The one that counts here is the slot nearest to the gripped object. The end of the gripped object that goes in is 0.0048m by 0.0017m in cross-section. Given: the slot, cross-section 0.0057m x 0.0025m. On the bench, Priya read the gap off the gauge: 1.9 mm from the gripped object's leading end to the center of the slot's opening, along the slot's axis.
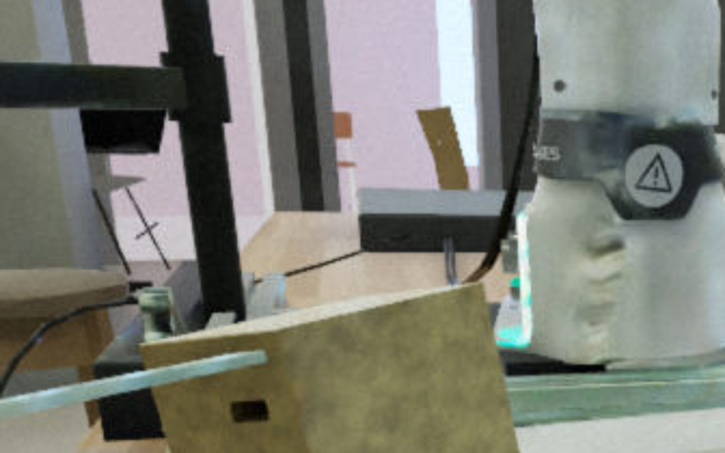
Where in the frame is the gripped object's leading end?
[253, 356]

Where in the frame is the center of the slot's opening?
[249, 411]

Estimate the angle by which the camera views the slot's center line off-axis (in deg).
49

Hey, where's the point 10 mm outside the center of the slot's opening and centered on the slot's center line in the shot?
[174, 434]

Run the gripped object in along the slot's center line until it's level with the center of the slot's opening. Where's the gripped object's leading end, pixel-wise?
[266, 353]

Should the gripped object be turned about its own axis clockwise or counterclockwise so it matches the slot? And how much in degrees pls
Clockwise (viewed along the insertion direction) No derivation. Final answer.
1 degree counterclockwise

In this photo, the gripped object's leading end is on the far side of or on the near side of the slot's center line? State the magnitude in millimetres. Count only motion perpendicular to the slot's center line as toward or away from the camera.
6 mm to the near side

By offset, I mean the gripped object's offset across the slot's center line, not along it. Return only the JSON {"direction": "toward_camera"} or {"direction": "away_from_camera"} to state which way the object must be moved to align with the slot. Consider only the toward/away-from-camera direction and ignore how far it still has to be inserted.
{"direction": "away_from_camera"}
